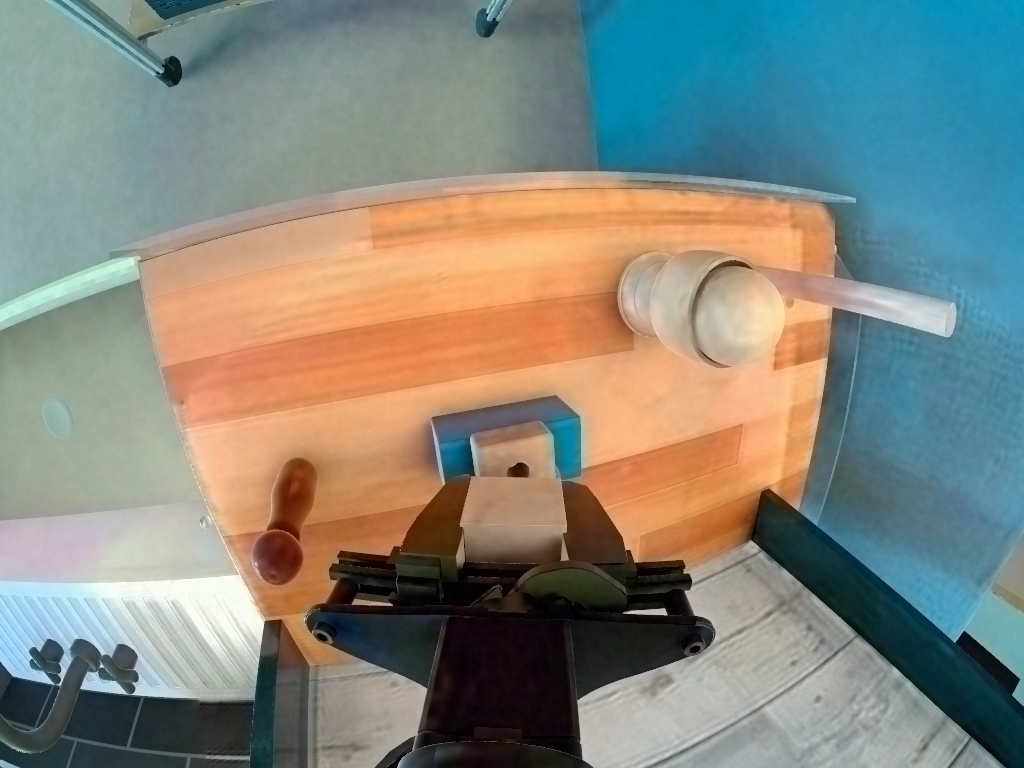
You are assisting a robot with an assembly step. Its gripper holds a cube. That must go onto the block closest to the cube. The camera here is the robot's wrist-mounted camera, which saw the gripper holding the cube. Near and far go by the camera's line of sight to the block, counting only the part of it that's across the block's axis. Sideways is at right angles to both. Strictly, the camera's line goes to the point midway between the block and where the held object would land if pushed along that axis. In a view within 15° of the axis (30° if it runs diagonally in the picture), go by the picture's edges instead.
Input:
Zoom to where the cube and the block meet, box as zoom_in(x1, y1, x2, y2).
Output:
zoom_in(420, 430, 620, 630)
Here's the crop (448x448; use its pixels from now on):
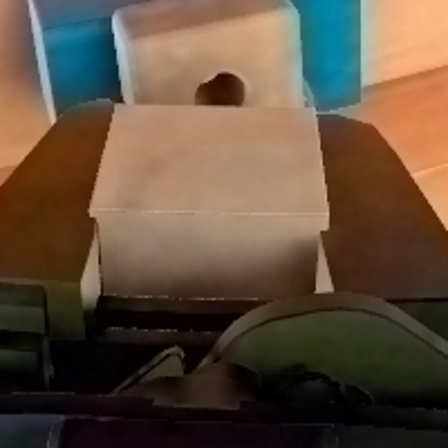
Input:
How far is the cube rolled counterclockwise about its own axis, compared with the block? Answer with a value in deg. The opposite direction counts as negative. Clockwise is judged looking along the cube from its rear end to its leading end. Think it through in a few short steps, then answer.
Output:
Across its leading end, its midline runs from [118, 184] to [310, 188]
Matched to the block, that would run from [119, 192] to [310, 180]
So it's rolled about 6° clockwise
Final answer: -6
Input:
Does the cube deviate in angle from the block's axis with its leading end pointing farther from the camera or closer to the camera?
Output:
Farther
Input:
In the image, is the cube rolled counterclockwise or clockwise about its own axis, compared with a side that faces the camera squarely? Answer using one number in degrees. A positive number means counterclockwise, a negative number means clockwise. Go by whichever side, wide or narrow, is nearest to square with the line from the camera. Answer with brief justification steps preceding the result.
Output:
Across its leading end, its midline runs from [118, 184] to [310, 188]
Square to the camera, that would run from [118, 181] to [310, 191]
So it's rolled about 2° counterclockwise
Final answer: 2
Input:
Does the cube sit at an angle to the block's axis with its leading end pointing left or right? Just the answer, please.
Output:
Right
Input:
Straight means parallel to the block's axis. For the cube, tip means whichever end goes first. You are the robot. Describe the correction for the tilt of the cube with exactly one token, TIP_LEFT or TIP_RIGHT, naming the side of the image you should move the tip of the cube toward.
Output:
TIP_LEFT
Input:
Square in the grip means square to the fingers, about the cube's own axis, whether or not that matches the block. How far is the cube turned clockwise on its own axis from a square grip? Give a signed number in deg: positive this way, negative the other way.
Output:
0
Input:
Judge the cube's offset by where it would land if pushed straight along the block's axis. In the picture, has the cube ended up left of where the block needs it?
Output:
Yes
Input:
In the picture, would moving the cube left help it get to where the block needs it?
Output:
No
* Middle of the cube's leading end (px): [214, 187]
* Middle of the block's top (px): [222, 100]
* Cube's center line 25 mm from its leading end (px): [209, 286]
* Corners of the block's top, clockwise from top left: [125, 42], [301, 5], [308, 150], [146, 189]
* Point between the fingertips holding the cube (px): [215, 179]
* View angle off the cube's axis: 32°
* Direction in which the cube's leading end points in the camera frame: [0.04, -0.27, 0.96]
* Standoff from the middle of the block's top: 20.0 mm
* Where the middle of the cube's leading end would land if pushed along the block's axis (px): [181, 123]
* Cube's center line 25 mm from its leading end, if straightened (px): [267, 286]
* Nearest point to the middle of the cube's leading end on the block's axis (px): [259, 161]
